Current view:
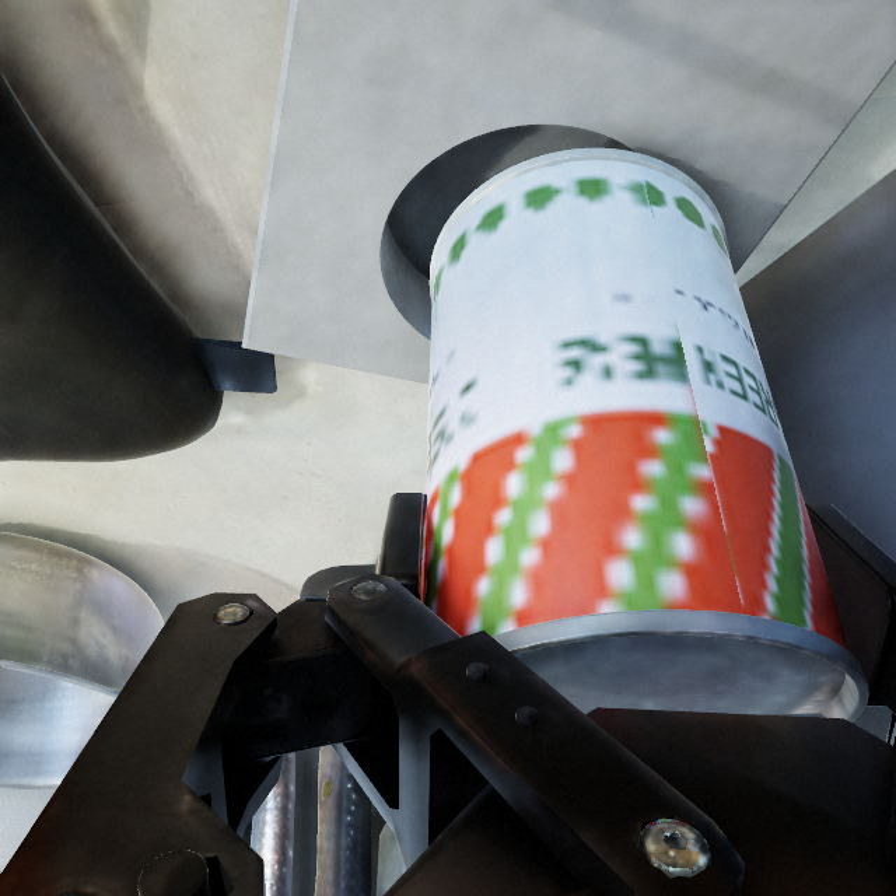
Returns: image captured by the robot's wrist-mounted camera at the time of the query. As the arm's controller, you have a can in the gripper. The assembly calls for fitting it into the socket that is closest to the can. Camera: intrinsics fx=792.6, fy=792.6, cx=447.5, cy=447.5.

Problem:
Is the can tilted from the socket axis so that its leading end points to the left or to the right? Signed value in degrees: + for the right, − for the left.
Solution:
+1

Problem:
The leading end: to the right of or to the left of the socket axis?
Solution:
Right

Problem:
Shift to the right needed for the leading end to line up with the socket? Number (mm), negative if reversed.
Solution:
-11.2

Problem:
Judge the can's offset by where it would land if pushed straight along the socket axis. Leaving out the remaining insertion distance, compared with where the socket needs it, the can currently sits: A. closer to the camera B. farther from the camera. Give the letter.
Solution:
B

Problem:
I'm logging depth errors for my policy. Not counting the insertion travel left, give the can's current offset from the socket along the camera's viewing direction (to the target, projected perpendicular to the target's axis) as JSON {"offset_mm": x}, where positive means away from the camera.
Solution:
{"offset_mm": 5.4}
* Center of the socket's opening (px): (528, 262)
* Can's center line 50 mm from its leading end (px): (594, 431)
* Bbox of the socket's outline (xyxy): [380, 124, 680, 364]
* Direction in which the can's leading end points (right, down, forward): [0.01, -0.80, 0.60]
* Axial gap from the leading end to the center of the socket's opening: 3.1 mm
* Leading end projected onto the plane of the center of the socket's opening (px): (573, 271)
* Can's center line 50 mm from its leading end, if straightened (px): (599, 431)
